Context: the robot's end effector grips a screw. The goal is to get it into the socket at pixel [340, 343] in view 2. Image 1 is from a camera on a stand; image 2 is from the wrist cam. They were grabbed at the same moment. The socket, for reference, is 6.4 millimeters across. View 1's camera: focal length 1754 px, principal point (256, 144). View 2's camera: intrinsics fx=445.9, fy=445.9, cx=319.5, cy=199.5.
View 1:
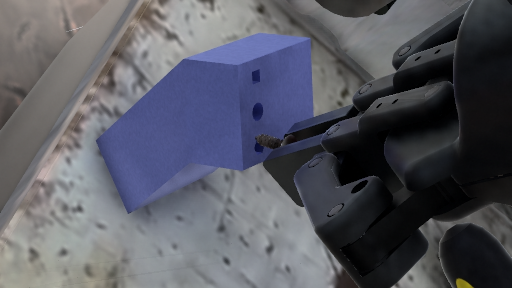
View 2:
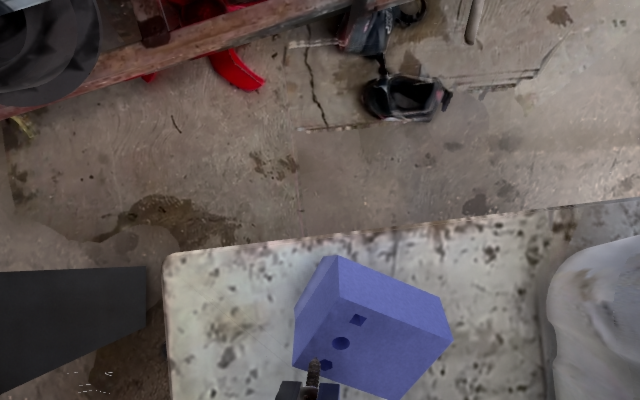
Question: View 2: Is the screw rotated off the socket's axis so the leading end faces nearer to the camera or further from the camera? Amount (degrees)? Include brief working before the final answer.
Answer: If it were straight, the screw would be seen about 49° from end-on
It's seen about 54° from end-on
Its tail end leans 54 - 49 = 5° further from the camera, so its leading end points nearer to the camera
So: 5° nearer
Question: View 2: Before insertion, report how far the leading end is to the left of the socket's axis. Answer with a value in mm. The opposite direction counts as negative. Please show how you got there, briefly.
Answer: Leading end at (315, 357), socket at (340, 343)
Gap along the axis ≈ 3.1 mm
Pushed straight in, it lands at (315, 351)
Its miss has a component of 25.0 px to the left
Scale that way ≈ 2.81 px/mm
Offset = 25.0 / 2.81 = 8.9 mm
So: 8.9
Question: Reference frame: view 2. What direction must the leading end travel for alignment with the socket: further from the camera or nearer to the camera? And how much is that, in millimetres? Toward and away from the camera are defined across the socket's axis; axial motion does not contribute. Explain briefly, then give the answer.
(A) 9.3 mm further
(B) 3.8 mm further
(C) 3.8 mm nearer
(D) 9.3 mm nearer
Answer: View 2: leading end at (315, 357), socket at (340, 343)
View 1: leading end at (255, 137), socket at (257, 111)
Let g be the gap along the axis, d the offset away from view 2's camera, and s the offset to the right in view 2
s ≈ -8.9 mm
In view 2 it looks 4.6 mm out along the axis: 0.73 g + 0.68 d + 0.03 s = 4.6
In view 1 it looks 9.0 mm across the axis (down is positive): 0.7 d - 0.71 s = 9.0
Solving: g = 3.1 mm, d = 3.8 mm
So: C
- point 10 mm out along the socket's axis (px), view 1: (281, 114)
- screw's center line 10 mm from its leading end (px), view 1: (278, 144)
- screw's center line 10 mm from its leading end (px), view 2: (312, 383)
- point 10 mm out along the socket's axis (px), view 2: (341, 366)
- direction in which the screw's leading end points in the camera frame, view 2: [0.12, -0.55, 0.83]
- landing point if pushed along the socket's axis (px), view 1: (248, 136)
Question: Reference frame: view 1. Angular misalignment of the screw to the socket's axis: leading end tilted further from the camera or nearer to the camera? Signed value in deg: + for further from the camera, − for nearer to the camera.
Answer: 1
